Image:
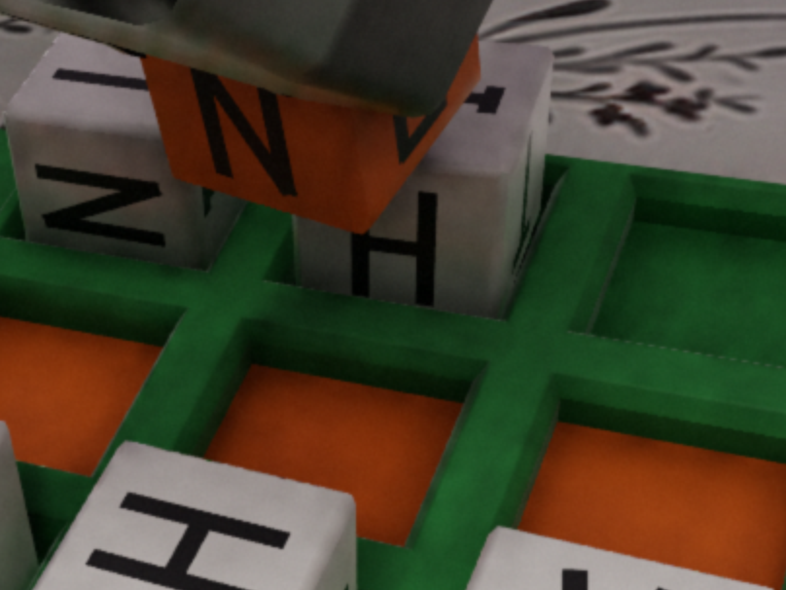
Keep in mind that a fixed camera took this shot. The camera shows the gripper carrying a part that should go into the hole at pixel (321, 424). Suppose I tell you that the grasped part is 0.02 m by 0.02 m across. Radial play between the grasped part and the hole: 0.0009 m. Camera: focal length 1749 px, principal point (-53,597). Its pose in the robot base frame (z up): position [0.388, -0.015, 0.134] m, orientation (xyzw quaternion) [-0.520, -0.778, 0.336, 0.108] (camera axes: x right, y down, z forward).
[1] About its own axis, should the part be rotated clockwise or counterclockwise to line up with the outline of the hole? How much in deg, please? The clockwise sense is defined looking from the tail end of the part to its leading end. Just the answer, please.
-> 13.3 degrees counterclockwise

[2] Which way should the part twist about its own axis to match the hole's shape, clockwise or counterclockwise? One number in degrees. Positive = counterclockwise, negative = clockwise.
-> 13.3

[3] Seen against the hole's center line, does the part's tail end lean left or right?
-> Left

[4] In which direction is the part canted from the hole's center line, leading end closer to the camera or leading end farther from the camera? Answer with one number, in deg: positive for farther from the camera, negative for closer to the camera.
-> 7.0

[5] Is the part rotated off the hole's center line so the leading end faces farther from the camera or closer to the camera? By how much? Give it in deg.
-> 7.0 degrees farther

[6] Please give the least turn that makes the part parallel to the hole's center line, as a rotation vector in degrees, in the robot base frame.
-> [-4, -9, 0]

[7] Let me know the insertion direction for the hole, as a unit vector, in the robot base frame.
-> [0.00, 0.00, -1.00]

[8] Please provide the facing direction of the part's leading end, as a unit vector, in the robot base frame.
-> [-0.15, 0.07, -0.99]

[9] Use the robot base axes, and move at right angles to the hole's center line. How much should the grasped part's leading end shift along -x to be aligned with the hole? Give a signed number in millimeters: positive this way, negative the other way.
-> -13.6

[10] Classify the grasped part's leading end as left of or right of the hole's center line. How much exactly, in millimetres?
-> 0.9 mm right

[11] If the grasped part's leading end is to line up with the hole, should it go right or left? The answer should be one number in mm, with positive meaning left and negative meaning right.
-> 0.9

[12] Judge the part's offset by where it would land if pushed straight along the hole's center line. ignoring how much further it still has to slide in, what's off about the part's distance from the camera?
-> it's too far

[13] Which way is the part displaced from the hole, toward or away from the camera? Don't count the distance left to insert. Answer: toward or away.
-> away
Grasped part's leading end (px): (324,132)
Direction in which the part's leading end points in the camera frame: [0.30, 0.53, 0.79]
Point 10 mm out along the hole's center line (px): (318,342)
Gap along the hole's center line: 21.5 mm
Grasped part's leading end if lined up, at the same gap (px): (315,237)
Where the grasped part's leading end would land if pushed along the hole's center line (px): (328,319)
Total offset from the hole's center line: 14.1 mm
